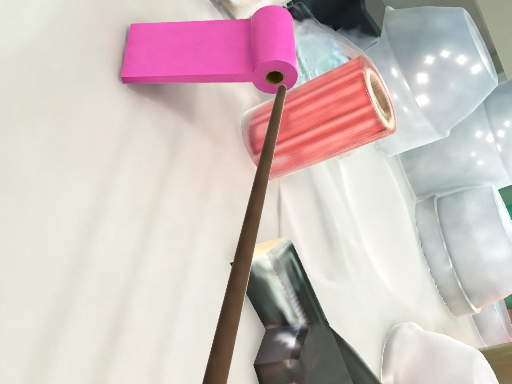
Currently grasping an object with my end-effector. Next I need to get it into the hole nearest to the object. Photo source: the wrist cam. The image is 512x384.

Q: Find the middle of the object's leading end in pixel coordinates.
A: [282, 87]

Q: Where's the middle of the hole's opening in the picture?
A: [274, 77]

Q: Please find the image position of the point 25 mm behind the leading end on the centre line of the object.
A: [274, 124]

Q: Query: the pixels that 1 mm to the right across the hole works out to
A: 2.2

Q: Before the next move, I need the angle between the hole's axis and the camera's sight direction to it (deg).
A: 44 deg

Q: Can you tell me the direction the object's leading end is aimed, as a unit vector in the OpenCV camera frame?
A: [0.17, -0.75, 0.64]

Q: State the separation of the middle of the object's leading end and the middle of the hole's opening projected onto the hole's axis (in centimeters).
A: 0.82 cm

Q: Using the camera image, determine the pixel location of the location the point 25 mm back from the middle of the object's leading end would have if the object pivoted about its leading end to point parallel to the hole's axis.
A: [285, 130]

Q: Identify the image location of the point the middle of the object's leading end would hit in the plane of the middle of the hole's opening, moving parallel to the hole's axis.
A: [281, 74]

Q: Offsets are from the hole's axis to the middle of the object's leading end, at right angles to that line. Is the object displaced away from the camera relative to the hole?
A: No

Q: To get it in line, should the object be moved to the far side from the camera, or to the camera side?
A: To the far side from the camera, 1.8 mm.

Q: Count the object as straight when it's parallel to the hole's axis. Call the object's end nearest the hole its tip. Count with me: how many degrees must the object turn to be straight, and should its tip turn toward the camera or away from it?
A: 8 degrees, toward the camera.

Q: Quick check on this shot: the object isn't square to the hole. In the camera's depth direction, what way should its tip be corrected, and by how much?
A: Toward the camera, 8°

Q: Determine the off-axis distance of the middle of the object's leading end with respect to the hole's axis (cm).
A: 0.38 cm
